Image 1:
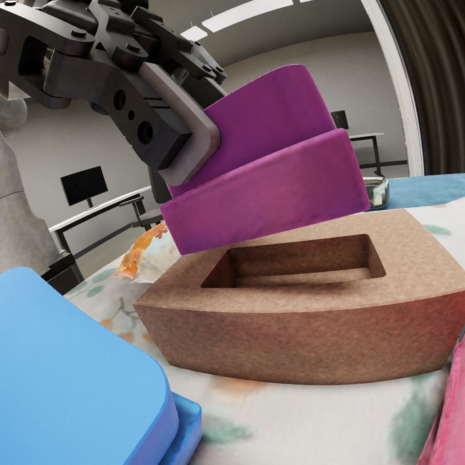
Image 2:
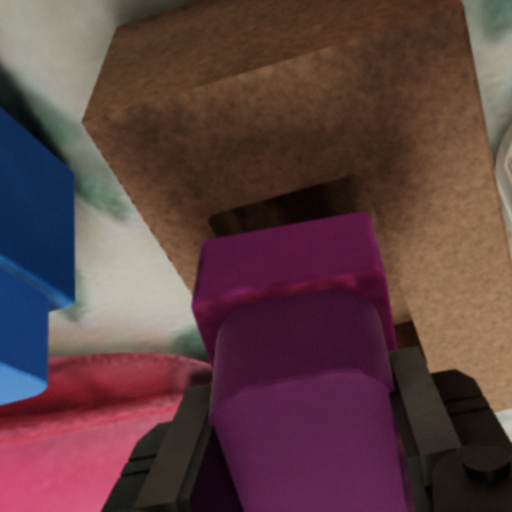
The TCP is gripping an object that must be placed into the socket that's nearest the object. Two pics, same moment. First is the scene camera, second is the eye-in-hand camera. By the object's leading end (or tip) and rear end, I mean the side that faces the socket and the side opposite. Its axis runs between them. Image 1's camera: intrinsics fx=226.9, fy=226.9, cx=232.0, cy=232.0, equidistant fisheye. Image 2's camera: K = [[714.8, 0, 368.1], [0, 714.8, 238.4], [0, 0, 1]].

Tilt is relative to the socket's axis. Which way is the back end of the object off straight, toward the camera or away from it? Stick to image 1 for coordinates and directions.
Away from the camera, by 6°.
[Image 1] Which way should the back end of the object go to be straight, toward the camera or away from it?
Toward the camera, by 6°.
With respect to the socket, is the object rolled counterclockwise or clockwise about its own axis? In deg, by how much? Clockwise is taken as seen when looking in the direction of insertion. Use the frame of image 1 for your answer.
Clockwise, 8°
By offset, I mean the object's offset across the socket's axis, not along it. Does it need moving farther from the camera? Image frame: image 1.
Yes.
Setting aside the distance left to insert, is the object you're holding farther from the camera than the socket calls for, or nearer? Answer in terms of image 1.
Nearer
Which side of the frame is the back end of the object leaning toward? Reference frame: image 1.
Left
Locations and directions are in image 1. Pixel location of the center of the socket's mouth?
[291, 260]
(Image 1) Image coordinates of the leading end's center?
[272, 220]
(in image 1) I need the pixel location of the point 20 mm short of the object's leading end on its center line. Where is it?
[249, 163]
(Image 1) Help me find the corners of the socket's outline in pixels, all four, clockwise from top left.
[228, 248], [367, 233], [387, 276], [198, 288]
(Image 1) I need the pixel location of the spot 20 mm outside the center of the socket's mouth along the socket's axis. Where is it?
[282, 208]
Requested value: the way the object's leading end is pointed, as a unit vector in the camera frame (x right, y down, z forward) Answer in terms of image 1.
[0.38, 0.90, 0.19]
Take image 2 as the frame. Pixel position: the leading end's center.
[315, 356]
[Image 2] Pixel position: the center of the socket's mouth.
[330, 301]
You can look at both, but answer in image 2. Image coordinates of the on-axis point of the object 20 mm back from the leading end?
[321, 429]
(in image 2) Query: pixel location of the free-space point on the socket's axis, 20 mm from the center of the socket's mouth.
[336, 371]
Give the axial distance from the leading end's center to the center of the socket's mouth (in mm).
17.6 mm
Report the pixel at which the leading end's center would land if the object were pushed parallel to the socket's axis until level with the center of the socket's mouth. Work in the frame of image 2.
[311, 295]
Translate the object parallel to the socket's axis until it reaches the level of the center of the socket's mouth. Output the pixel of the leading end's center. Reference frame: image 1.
[281, 265]
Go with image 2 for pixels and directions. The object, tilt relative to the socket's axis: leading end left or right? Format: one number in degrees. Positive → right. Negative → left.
-1
